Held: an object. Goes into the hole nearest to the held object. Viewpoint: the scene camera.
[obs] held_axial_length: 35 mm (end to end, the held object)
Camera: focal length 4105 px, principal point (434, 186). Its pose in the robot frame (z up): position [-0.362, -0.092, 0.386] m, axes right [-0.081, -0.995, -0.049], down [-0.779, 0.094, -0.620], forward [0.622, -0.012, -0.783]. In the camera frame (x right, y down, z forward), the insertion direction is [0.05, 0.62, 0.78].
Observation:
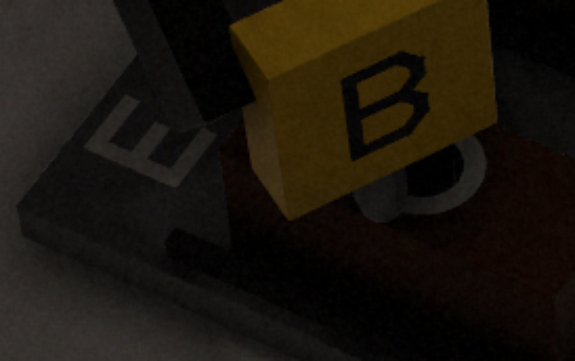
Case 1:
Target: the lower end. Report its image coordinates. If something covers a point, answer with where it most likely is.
(382, 208)

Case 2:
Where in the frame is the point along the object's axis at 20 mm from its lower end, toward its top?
(368, 93)

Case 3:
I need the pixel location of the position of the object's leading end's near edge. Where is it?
(384, 226)

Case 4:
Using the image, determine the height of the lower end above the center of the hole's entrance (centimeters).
0.17 cm

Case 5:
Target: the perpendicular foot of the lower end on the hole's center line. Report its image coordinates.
(422, 156)

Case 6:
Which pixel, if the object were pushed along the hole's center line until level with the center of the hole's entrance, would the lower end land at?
(383, 217)

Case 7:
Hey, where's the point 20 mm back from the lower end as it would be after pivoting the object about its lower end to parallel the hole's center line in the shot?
(371, 93)

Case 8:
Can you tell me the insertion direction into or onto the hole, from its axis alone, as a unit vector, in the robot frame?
[0.00, 0.00, -1.00]

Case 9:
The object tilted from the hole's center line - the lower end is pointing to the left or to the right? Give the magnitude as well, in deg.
Right, 1.0°

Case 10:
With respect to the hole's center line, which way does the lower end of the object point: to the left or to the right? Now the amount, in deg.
Right, 1.0°

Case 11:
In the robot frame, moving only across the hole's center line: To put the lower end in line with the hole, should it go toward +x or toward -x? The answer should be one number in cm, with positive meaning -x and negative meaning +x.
-0.68

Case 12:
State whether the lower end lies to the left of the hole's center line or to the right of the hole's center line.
Left

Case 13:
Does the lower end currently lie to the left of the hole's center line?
Yes

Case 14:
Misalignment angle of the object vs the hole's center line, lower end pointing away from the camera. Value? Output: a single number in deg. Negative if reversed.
-0.3

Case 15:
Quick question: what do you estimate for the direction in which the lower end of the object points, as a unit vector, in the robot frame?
[-0.01, -0.02, -1.00]

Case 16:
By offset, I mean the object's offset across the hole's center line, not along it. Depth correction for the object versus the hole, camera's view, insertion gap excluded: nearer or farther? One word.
farther

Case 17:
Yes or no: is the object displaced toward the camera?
Yes
